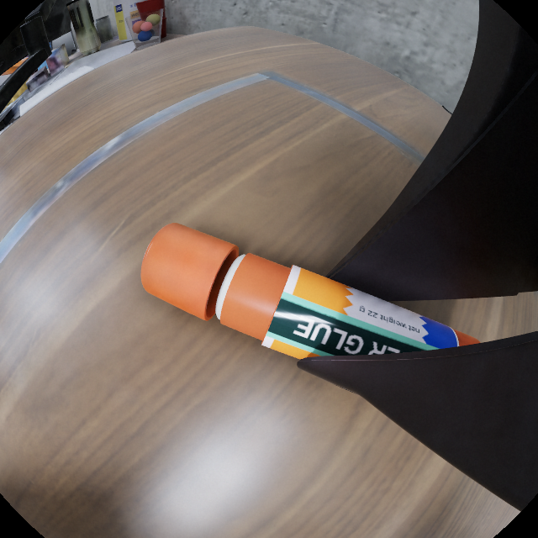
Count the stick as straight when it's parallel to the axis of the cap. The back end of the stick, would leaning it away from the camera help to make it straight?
Yes

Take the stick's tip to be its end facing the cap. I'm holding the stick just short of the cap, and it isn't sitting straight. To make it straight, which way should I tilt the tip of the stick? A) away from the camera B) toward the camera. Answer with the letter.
B

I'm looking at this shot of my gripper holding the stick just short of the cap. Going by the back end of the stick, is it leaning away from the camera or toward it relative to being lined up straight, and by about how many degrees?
Toward the camera, 2°
